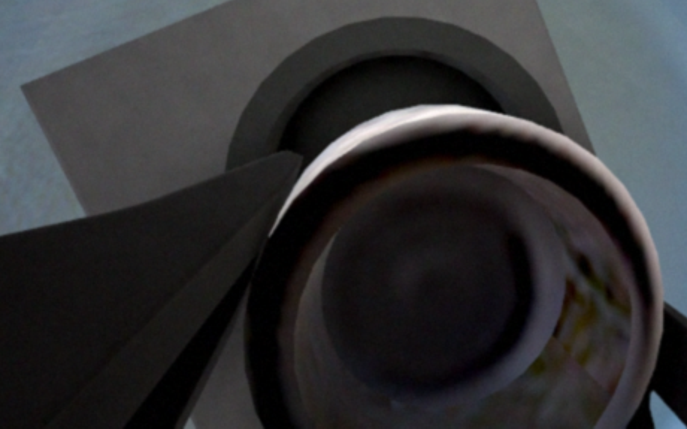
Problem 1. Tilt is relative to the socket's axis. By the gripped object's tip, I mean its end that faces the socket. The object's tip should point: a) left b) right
b
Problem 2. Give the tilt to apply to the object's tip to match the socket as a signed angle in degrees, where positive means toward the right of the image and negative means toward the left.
+4°
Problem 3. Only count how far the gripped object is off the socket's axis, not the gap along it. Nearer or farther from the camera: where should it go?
nearer
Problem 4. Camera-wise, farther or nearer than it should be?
Farther
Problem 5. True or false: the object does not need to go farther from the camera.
True
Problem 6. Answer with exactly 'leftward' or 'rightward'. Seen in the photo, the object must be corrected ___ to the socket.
leftward
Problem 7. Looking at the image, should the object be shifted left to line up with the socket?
Yes
